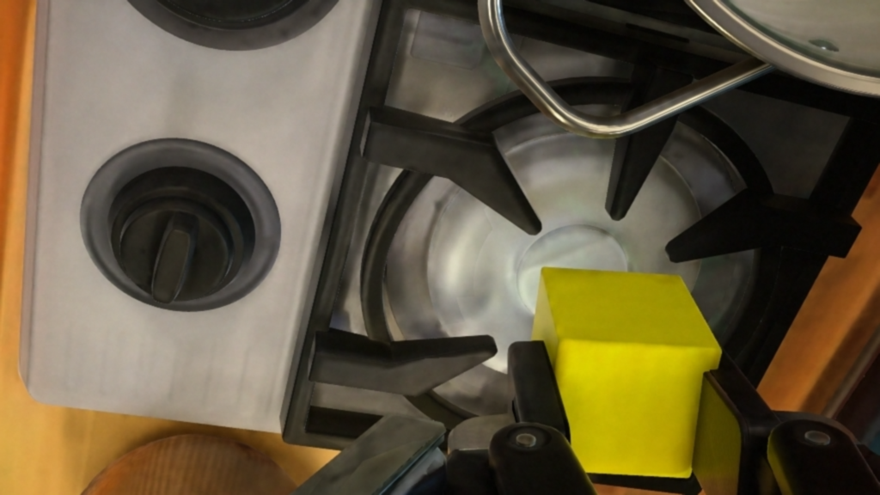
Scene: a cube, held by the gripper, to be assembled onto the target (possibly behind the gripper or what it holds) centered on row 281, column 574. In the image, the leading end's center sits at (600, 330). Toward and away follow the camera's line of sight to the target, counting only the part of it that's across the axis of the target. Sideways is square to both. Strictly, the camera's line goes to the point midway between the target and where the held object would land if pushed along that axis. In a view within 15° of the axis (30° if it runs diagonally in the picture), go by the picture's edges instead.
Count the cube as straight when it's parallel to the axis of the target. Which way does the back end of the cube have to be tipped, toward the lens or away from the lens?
Away from the lens
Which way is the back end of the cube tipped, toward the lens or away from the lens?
Toward the lens
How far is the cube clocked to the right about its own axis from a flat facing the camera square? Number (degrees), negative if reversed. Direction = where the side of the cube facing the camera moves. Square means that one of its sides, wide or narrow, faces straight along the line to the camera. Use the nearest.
24
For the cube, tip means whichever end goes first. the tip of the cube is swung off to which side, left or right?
right
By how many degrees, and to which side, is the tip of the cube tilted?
4° to the right
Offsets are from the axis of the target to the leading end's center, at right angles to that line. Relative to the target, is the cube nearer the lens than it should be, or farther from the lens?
Nearer
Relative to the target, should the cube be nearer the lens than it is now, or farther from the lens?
Farther
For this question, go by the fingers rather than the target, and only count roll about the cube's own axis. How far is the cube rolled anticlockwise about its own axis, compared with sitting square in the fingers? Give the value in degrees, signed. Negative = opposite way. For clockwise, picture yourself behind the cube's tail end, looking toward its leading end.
-5
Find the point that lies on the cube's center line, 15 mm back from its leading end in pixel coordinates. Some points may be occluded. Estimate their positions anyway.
(613, 369)
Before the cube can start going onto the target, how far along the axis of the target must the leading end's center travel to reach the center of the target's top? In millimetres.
47.4 mm
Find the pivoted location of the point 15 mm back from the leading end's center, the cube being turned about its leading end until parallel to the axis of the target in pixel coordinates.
(621, 372)
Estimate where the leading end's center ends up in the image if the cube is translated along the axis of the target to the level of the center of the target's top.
(549, 228)
